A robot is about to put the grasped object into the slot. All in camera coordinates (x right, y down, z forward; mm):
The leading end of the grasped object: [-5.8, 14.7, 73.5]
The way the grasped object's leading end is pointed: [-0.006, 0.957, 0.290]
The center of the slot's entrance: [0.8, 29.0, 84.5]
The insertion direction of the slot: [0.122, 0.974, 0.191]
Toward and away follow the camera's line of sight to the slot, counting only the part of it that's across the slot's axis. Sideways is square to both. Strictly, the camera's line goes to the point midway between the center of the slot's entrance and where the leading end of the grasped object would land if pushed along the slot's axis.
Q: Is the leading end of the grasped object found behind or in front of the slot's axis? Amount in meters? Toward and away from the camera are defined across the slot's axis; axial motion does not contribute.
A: 0.0075 m in front
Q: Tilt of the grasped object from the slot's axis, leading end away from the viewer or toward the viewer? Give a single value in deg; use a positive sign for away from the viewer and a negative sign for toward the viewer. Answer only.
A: 6
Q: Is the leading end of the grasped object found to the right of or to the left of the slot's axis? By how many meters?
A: 0.0053 m left
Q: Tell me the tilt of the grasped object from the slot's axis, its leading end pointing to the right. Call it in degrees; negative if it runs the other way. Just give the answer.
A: -7
